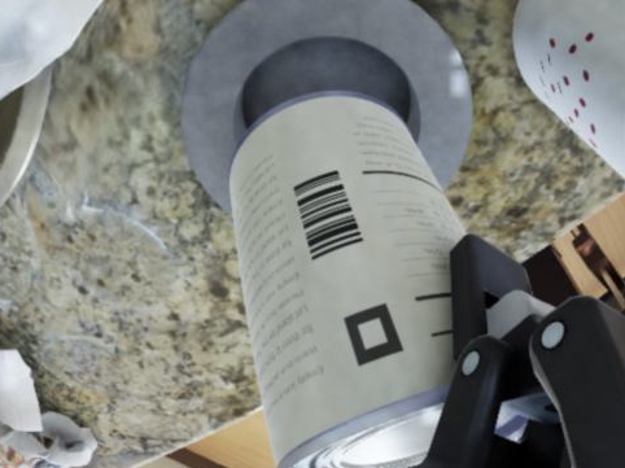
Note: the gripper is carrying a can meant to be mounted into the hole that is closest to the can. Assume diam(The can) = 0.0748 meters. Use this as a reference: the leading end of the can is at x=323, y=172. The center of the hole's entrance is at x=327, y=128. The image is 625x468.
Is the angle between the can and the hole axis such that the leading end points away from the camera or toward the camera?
Toward
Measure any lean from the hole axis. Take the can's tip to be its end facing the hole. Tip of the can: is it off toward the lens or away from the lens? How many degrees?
Toward the lens, 12°
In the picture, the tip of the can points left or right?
left
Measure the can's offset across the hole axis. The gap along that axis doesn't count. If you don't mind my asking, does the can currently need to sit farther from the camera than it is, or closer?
closer
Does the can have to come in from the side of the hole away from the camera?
Yes
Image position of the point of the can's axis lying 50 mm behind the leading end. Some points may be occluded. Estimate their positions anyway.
x=356, y=272
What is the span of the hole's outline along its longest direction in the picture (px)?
187 px
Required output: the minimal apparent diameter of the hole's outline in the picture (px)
171 px
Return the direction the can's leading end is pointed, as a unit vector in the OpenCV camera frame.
[-0.29, -0.68, 0.68]
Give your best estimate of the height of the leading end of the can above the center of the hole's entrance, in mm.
20.7 mm
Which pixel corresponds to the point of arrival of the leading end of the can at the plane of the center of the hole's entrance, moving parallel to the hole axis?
x=322, y=149
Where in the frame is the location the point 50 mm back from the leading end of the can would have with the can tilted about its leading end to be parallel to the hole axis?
x=325, y=252
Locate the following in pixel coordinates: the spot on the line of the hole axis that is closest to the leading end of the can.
x=328, y=150
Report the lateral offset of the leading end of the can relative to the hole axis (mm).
9.9 mm
